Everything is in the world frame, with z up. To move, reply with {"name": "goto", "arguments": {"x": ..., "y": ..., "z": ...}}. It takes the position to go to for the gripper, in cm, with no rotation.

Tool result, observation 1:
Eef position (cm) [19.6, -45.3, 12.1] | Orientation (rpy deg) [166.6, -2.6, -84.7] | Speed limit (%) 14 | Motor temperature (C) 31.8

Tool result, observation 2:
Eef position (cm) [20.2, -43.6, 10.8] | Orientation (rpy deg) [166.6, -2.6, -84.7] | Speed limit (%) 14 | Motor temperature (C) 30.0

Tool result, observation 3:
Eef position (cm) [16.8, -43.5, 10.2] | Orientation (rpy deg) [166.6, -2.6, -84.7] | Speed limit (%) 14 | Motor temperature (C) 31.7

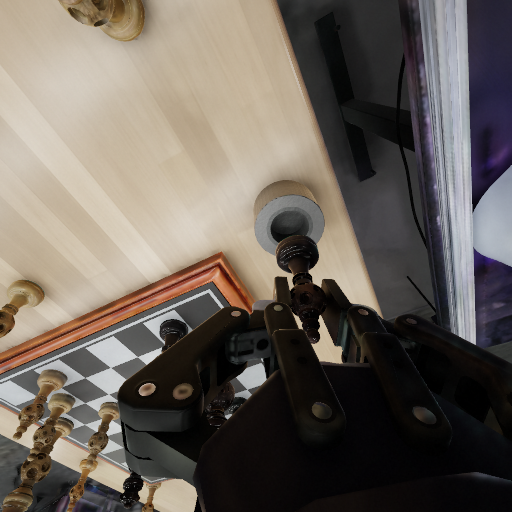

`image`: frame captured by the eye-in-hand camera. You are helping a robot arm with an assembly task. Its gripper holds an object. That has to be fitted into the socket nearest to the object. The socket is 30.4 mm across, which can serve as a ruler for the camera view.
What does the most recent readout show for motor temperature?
31.7 C

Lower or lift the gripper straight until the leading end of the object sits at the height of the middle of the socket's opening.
{"name": "goto", "arguments": {"x": 16.8, "y": -43.5, "z": 6.6}}

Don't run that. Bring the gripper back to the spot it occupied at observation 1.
{"name": "goto", "arguments": {"x": 19.6, "y": -45.3, "z": 12.1}}

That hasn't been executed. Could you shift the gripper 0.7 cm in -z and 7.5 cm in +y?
{"name": "goto", "arguments": {"x": 16.8, "y": -36.0, "z": 9.5}}
